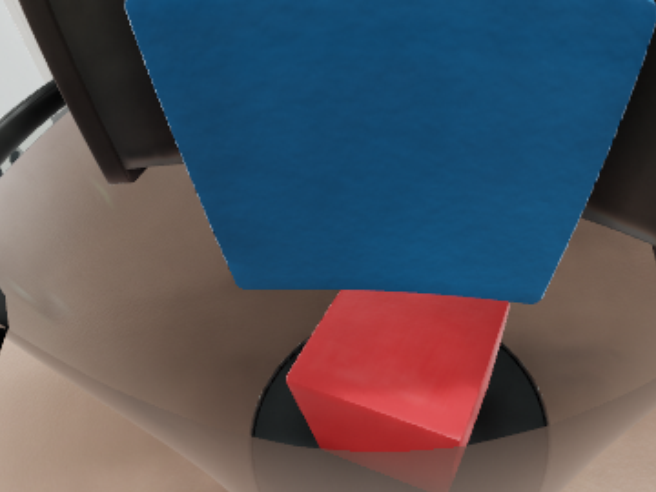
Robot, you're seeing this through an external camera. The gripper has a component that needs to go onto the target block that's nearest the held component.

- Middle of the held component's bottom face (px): (393, 200)
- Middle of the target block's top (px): (403, 333)
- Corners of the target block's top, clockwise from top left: (359, 257), (512, 298), (462, 443), (280, 379)
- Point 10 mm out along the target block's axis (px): (401, 298)
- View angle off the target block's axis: 38.3°
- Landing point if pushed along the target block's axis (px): (401, 336)
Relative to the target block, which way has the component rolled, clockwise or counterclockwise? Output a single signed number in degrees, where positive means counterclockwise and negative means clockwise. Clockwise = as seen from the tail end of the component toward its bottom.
19.6
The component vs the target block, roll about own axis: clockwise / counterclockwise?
Counterclockwise
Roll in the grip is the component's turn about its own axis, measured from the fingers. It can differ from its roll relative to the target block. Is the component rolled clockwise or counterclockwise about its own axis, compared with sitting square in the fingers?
Counterclockwise
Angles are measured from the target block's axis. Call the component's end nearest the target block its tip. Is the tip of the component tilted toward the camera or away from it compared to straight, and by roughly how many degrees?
Away from the camera, 4.2°
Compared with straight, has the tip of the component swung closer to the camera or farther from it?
farther
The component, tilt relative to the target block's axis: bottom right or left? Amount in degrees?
3.9° left
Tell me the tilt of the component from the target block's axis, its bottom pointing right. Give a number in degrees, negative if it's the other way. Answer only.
-3.9
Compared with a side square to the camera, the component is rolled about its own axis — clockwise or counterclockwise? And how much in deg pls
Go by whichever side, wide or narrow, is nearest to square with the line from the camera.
1.4° clockwise
